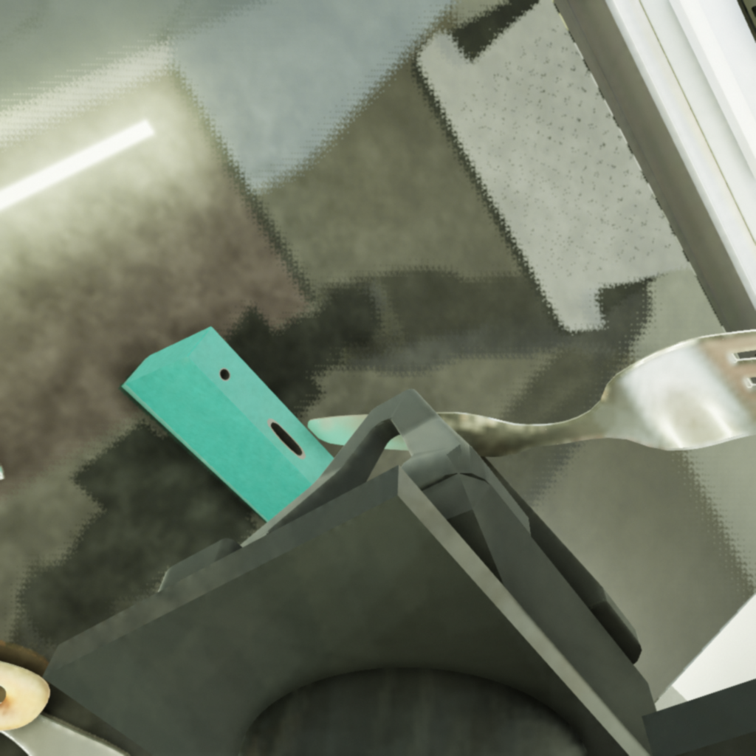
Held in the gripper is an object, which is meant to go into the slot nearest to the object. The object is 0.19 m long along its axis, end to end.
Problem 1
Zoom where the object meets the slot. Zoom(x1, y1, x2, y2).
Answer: zoom(250, 360, 410, 520)
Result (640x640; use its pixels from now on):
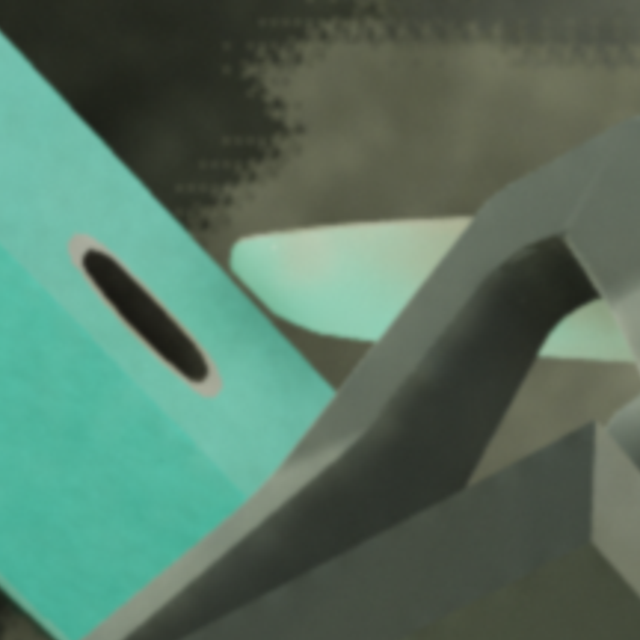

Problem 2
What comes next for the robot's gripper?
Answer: Tilt the object's tail end 7° toward the top of the picture and 14° away from the viewer, pivoting on its leading end. Shift the object 10.1 mm toward the viewer. Then slide it straight in.
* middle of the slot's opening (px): (146, 317)
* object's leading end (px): (253, 288)
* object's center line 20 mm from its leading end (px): (379, 286)
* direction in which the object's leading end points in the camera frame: [-0.58, 0.07, 0.81]
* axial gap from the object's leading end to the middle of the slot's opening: 2.9 mm
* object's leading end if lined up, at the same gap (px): (168, 311)
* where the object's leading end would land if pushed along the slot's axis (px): (231, 294)
